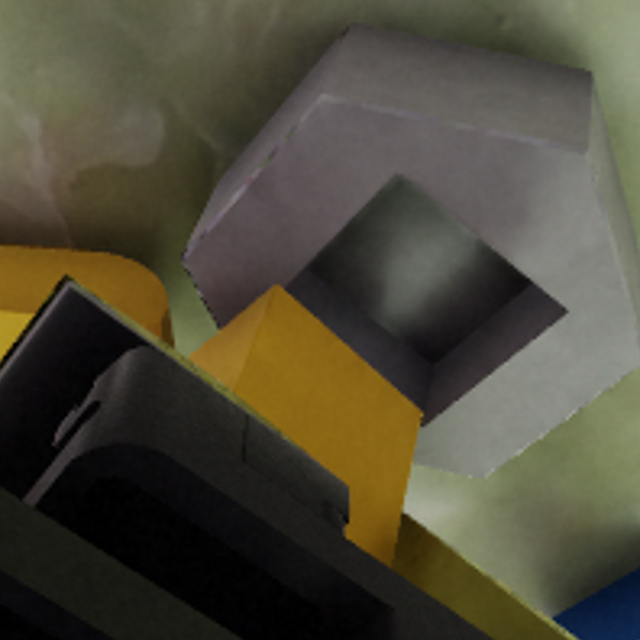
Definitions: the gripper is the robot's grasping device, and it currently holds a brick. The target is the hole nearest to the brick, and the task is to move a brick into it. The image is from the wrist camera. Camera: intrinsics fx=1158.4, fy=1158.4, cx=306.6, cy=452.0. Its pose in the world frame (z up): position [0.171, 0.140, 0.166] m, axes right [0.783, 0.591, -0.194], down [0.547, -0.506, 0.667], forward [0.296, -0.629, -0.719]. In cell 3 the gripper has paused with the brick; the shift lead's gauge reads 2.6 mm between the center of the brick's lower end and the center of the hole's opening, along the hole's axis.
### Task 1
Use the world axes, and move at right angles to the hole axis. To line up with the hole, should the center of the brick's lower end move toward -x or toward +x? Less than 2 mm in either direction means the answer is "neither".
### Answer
+x

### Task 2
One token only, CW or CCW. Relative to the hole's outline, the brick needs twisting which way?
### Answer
CCW

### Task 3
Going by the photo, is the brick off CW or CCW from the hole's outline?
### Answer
It's off 5° CW.

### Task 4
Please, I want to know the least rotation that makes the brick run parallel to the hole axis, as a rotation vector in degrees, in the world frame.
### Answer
[0, 1, 0]

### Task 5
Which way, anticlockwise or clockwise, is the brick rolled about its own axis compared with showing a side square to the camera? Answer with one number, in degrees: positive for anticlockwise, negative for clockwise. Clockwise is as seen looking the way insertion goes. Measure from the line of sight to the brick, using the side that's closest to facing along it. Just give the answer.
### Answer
-27

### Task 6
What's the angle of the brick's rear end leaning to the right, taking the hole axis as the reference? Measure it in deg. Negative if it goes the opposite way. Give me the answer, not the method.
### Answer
0

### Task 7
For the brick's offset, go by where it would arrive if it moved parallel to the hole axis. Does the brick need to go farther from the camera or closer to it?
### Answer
Closer to the camera, by 21 mm.

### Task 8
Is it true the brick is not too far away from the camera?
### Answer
No

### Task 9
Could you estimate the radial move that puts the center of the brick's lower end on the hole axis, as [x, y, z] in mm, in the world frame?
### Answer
[4.1, 25.8, 0.0]

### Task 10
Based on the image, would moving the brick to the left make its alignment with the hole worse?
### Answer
Yes
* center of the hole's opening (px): (410, 311)
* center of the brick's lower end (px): (285, 399)
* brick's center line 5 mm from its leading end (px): (278, 418)
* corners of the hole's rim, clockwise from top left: (397, 171), (569, 311), (421, 428), (261, 311)
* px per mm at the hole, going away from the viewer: 5.5
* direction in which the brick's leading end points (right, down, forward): [0.20, -0.66, 0.72]
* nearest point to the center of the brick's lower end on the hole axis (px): (408, 321)
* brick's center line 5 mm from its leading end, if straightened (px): (278, 419)
